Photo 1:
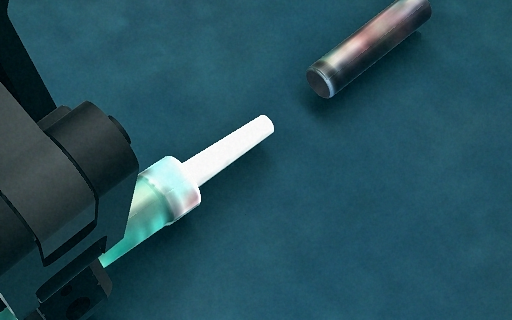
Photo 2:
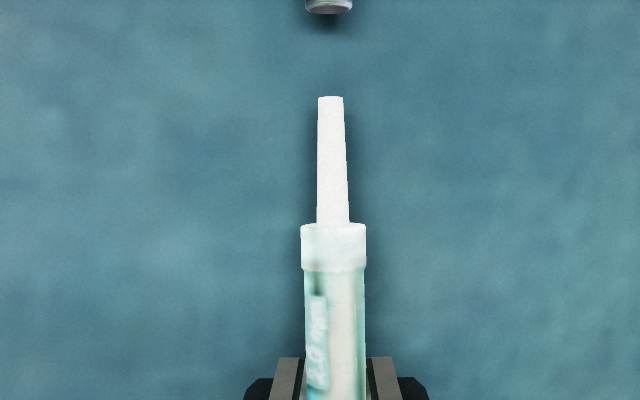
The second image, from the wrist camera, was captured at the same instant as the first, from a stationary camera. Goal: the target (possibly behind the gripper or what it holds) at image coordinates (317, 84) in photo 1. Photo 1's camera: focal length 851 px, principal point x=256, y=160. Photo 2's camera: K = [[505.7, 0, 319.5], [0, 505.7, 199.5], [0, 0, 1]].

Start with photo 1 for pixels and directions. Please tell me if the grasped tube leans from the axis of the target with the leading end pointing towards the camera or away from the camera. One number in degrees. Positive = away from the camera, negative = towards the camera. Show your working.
Leading end at x=267, y=123
30 mm back along its center line: x=185, y=178
If it were straight, that would be at x=186, y=186
The difference has a component of 2.8 px towards the camera
At about 0.95 px/mm, that's 2.8 / 0.95 = 2.9 mm
Its back end leans asin(2.9 / 30) = 6° that way, so its leading end points away from the camera
Answer: 6
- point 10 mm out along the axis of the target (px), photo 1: x=293, y=103
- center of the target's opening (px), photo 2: x=328, y=9
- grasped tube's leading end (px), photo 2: x=330, y=98
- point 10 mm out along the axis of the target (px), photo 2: x=329, y=53
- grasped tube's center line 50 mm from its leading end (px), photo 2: x=334, y=302
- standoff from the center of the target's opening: 20.4 mm
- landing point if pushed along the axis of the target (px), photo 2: x=329, y=9
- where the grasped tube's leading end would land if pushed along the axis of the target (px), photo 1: x=318, y=84

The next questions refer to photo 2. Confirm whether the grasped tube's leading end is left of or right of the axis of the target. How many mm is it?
right, 0.2 mm

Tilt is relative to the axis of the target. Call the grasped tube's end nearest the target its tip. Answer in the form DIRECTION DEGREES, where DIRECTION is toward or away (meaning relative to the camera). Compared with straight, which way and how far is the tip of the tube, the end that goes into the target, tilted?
away 7
